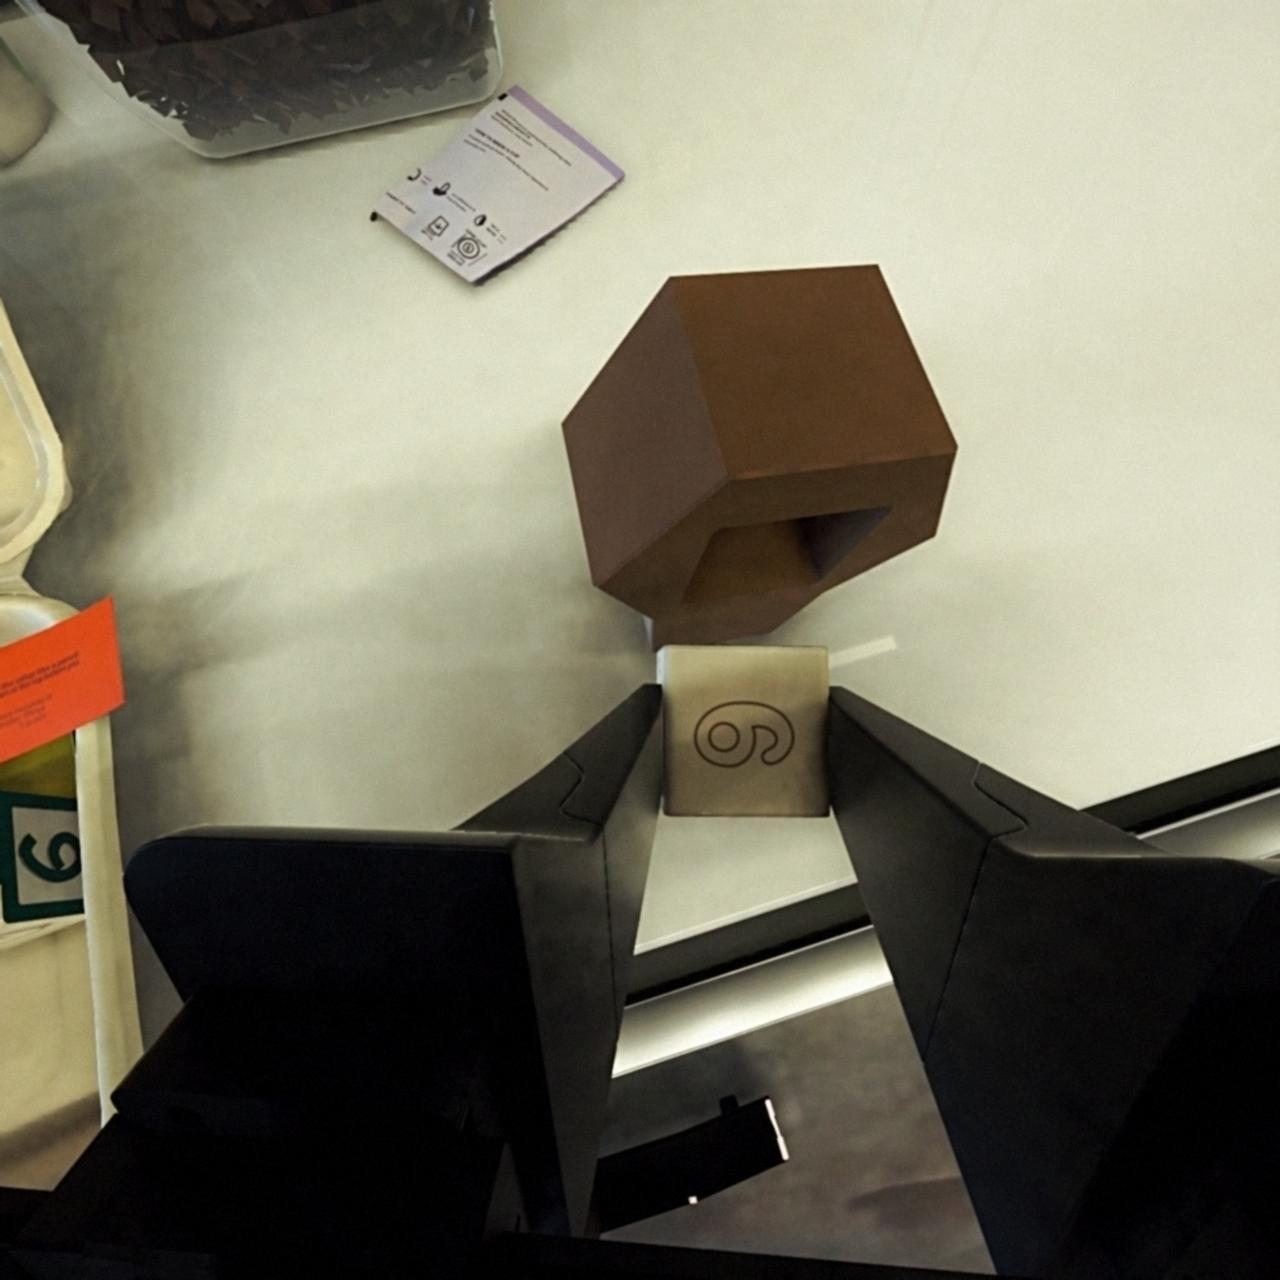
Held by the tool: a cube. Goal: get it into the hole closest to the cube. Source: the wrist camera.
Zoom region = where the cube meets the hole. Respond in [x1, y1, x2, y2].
[590, 390, 1040, 840]
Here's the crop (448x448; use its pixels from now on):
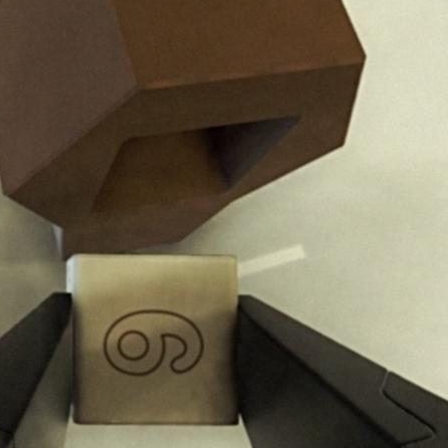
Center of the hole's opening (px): (184, 170)
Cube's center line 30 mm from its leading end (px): (142, 406)
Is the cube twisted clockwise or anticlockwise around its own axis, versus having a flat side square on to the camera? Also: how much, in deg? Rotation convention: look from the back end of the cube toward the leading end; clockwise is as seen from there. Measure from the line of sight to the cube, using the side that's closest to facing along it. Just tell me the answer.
Clockwise, 10°
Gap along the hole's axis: 12.3 mm
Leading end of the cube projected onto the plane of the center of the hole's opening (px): (127, 204)
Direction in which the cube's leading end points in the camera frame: [0.01, -1.00, 0.07]
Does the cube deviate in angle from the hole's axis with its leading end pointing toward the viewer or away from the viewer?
Toward
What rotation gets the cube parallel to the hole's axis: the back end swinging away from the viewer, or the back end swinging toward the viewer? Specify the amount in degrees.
Toward, 9°
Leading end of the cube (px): (142, 258)
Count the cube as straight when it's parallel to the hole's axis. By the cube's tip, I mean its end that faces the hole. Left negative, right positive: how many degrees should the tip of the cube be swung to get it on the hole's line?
-15°
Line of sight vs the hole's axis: 69°
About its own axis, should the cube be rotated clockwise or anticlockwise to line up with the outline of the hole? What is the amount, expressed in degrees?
Clockwise, 6°
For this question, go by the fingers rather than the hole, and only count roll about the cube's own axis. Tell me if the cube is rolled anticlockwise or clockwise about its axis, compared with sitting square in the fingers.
Clockwise
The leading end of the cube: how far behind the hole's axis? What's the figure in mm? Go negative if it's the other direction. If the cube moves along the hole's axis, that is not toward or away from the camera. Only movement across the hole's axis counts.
+9.7
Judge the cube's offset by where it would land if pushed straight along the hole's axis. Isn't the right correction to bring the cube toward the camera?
Yes
